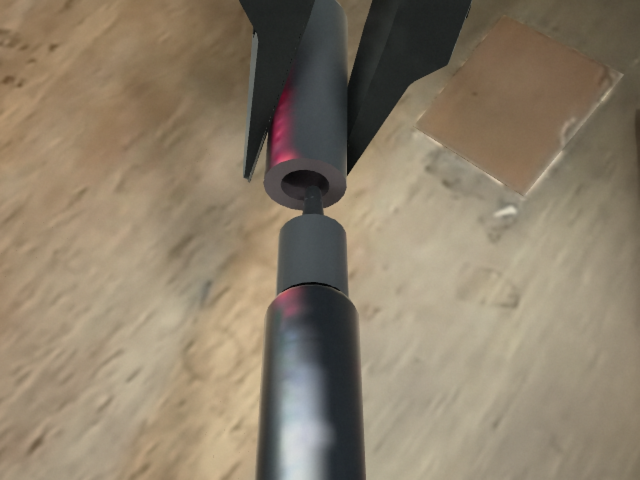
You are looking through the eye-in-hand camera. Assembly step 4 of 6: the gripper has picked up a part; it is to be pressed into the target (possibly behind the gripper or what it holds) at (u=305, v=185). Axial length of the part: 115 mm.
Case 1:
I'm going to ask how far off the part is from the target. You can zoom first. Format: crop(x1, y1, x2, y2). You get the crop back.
crop(180, 150, 430, 400)
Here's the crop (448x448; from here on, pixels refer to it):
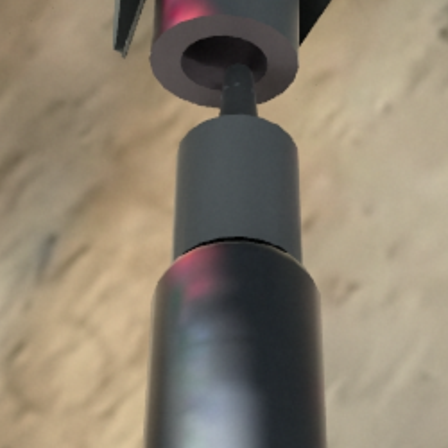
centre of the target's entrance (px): [224, 63]
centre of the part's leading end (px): [238, 72]
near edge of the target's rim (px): [225, 35]
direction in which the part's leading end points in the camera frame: [0.00, -0.71, 0.70]
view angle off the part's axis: 41°
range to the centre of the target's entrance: 13.5 cm
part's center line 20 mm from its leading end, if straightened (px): [231, 239]
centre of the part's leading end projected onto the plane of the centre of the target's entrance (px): [238, 62]
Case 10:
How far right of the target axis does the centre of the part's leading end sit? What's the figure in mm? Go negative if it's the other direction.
1.5
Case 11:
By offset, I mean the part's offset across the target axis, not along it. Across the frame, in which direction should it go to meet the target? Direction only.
left
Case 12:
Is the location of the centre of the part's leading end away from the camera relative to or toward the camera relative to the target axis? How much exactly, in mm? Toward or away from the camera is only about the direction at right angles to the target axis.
toward, 0.3 mm
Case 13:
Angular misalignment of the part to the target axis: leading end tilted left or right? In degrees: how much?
left, 1°
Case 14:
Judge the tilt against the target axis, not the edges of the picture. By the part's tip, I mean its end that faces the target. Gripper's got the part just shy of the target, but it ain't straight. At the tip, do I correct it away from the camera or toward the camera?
Toward
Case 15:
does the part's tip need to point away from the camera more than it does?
no
